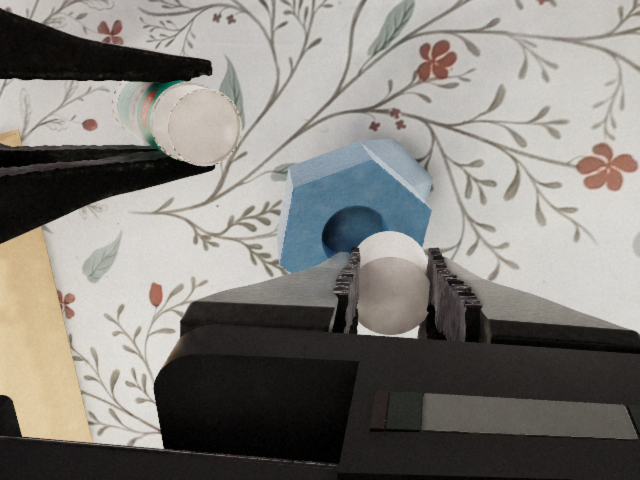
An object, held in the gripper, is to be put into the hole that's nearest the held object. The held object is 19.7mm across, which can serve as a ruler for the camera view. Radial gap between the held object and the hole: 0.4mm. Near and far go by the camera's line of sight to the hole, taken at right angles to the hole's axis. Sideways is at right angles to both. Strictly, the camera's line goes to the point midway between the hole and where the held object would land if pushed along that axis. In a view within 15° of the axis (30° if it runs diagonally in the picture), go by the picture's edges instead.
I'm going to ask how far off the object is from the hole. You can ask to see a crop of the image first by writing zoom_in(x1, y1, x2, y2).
zoom_in(270, 130, 480, 340)
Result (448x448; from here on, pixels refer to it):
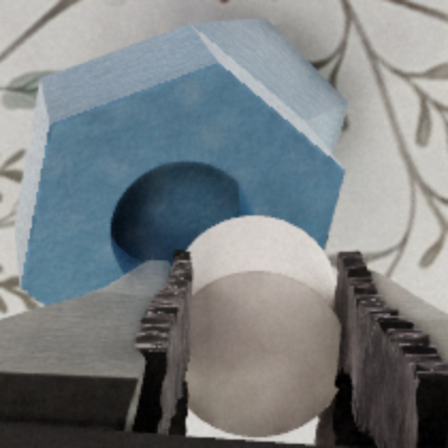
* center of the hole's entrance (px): [182, 230]
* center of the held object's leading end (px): [254, 293]
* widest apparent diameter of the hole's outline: 146 px
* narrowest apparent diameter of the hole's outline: 134 px
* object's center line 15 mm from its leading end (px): [255, 337]
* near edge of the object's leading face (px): [223, 221]
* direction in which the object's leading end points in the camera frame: [0.09, -0.30, 0.95]
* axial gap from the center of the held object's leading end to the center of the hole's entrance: 28 mm
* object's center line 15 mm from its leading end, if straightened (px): [279, 344]
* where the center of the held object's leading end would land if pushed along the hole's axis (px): [215, 215]
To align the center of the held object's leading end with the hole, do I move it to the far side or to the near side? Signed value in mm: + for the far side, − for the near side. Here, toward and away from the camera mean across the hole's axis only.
0
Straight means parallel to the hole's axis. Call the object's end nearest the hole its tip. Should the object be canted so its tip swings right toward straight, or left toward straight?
Left
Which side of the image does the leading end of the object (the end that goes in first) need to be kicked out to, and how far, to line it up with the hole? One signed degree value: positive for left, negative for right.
8.3°
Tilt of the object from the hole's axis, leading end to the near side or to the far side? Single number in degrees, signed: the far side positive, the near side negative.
7.3
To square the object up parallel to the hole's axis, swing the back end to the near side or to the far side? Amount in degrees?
far side, 7.3°
